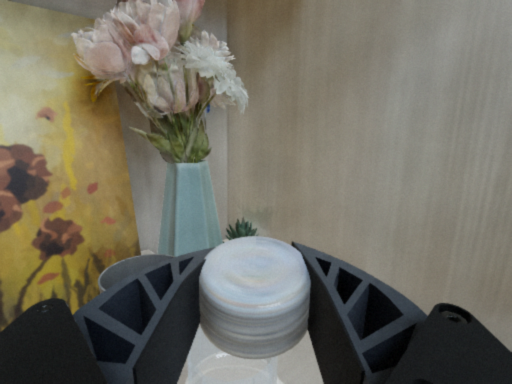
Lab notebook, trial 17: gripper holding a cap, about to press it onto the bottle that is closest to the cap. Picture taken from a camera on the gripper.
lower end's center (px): [254, 309]
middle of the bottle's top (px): [232, 346]
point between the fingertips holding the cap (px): [255, 257]
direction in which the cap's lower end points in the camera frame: [-0.01, 0.91, 0.42]
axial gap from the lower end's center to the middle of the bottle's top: 16.6 mm
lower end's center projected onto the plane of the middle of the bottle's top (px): [254, 347]
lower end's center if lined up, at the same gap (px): [232, 308]

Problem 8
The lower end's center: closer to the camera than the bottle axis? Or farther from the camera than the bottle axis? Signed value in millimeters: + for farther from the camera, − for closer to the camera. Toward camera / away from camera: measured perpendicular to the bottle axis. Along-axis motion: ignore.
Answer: -1.0

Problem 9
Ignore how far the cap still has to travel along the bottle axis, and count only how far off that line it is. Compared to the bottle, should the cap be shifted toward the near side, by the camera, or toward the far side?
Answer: Toward the far side, 1.0 mm.

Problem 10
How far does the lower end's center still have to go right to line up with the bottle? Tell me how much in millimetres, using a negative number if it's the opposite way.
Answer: -8.5

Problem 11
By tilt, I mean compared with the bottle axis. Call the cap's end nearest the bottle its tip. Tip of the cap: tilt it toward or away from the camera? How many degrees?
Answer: Toward, 11°

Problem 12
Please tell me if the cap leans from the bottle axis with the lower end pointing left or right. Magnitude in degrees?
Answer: right, 1°
